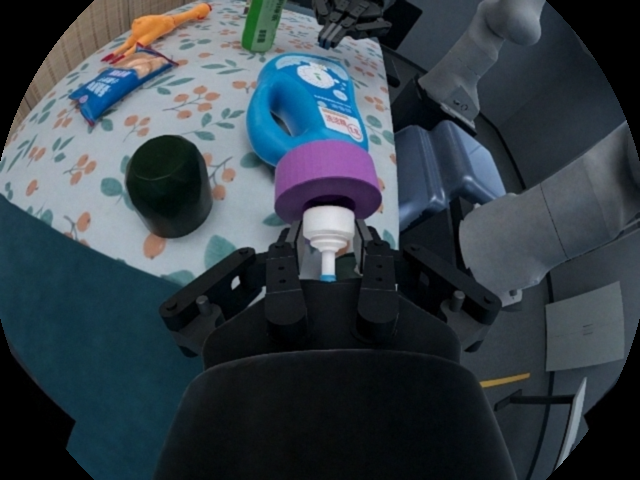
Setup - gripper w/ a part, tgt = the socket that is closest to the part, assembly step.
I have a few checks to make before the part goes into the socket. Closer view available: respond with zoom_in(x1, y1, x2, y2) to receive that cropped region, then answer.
zoom_in(240, 170, 400, 330)
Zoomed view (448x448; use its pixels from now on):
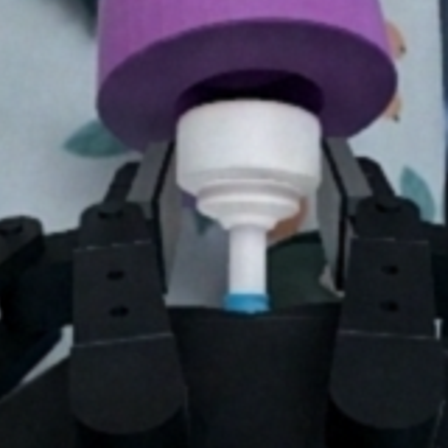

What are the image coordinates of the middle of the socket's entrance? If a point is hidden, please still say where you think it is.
(248, 108)

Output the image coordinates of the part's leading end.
(248, 125)

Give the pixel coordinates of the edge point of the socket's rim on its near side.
(244, 69)

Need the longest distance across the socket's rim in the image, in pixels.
152

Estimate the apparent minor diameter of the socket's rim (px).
71

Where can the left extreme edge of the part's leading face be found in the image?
(178, 126)

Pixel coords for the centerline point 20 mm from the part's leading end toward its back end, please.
(248, 204)

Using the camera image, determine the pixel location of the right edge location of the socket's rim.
(324, 101)

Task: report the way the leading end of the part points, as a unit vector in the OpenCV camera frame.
[0.02, -0.97, 0.23]

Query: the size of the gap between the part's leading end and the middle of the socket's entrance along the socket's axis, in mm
2.9

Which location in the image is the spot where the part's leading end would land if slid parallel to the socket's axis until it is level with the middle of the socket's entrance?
(247, 115)

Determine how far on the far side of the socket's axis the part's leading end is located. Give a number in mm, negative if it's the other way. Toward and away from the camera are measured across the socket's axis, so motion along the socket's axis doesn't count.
3.4

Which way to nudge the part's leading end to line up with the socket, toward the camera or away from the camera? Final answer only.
Toward

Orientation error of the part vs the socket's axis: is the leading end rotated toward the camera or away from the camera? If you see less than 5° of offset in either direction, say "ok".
Toward

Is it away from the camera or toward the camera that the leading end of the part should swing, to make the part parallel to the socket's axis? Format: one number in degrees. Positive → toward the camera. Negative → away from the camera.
-6

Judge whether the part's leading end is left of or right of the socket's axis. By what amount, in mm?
0.4 mm left

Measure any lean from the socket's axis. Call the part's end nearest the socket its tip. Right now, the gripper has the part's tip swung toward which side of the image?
Right

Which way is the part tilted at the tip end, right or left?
Right
